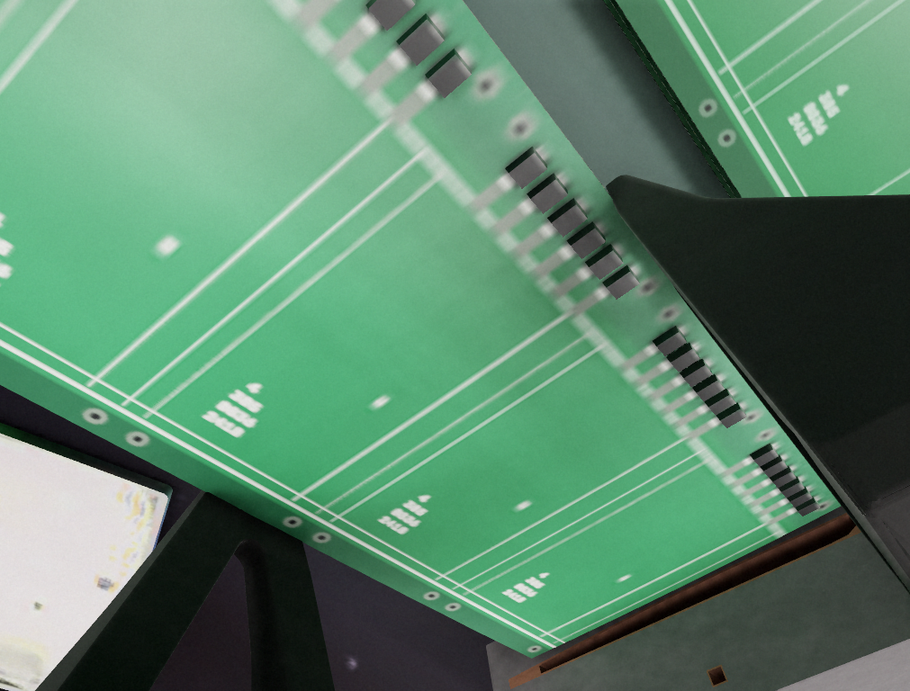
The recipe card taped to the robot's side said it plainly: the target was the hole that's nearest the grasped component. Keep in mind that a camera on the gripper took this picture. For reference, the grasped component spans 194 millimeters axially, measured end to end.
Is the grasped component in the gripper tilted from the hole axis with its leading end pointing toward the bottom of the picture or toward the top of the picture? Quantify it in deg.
0.7° down

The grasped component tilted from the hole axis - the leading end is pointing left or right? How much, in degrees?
0.4° right

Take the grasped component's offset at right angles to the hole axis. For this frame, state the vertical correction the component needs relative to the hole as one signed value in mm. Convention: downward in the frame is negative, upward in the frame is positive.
-2.6 mm
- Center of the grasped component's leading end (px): (673, 586)
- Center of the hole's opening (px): (686, 598)
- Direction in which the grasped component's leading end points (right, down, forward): [0.63, 0.54, 0.56]
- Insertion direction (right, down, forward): [0.62, 0.54, 0.57]
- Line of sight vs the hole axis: 29.0°
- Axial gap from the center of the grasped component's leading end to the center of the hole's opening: 2.2 mm
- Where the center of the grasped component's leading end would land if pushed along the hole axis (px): (677, 589)
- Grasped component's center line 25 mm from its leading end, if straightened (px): (620, 545)
